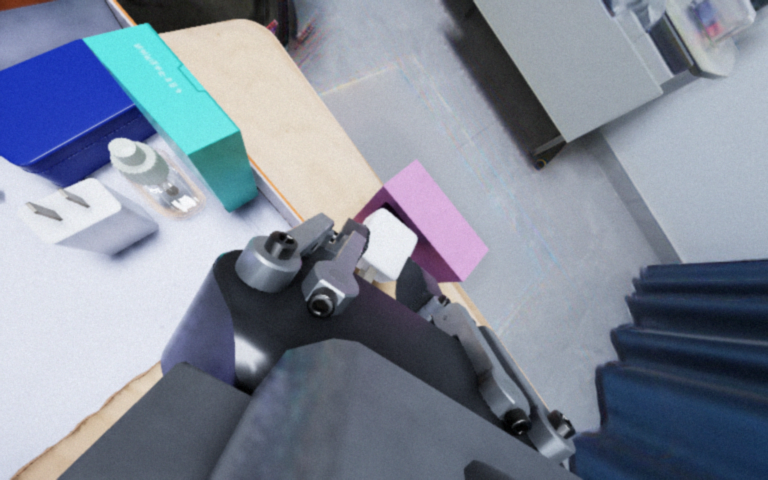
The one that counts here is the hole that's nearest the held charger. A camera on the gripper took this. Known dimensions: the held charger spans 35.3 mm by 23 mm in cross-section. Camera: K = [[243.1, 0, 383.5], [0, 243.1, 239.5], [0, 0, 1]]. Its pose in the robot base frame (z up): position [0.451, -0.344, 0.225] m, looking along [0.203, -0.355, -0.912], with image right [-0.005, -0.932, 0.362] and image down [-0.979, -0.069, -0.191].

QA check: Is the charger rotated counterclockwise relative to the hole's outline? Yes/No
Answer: No

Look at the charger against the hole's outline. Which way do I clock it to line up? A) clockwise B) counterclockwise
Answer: B

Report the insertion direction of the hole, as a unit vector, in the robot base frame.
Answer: [0.69, -0.73, 0.00]

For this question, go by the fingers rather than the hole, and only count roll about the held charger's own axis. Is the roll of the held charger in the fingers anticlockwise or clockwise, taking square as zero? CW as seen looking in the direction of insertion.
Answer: clockwise

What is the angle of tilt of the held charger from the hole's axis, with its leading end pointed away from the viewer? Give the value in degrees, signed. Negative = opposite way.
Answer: 6

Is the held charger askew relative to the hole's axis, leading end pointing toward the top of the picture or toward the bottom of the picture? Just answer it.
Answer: up

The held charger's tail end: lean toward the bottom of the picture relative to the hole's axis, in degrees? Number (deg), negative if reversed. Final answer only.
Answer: 16

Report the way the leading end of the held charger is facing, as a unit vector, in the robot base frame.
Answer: [0.85, -0.51, -0.13]

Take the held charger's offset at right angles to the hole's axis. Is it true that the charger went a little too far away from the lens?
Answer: No

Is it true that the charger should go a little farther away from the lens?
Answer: Yes

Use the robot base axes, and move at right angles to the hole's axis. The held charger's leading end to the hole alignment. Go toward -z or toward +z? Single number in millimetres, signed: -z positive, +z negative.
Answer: 10.6
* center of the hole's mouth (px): (396, 225)
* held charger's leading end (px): (393, 225)
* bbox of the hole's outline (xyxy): [374, 200, 420, 247]
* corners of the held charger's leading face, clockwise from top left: (369, 215), (384, 205), (419, 235), (401, 242)
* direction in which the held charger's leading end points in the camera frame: [0.43, -0.77, 0.47]
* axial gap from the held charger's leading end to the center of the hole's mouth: 7.0 mm
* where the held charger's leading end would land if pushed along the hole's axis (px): (400, 219)
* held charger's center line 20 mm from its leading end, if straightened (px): (374, 243)
